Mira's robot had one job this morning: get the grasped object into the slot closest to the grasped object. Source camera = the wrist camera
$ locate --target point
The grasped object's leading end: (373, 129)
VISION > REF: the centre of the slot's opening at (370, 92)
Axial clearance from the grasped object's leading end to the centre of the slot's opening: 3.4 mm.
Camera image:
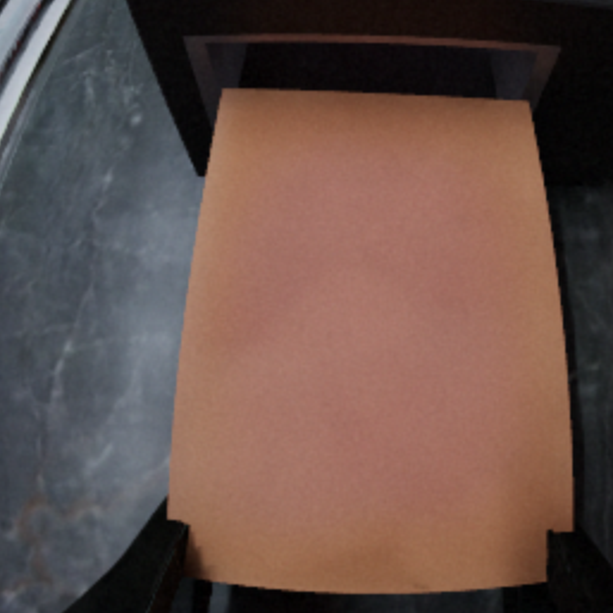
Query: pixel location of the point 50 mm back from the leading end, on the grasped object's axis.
(371, 332)
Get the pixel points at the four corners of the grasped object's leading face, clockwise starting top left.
(222, 87), (528, 99), (496, 165), (242, 156)
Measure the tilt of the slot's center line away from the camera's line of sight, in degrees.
49.5°
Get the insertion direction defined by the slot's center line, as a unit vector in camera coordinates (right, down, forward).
[0.02, -0.86, 0.52]
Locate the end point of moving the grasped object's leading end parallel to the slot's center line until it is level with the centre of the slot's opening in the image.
(373, 118)
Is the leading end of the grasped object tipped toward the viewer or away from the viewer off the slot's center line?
toward
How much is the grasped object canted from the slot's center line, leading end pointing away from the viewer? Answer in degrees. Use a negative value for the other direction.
-2.3
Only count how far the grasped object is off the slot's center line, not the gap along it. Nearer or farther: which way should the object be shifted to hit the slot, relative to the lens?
Nearer
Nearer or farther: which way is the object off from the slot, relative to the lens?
Farther
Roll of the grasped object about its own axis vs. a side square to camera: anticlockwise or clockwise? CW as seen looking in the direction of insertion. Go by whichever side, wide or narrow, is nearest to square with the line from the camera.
clockwise
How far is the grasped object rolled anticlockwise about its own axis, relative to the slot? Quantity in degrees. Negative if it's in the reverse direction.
-0.4
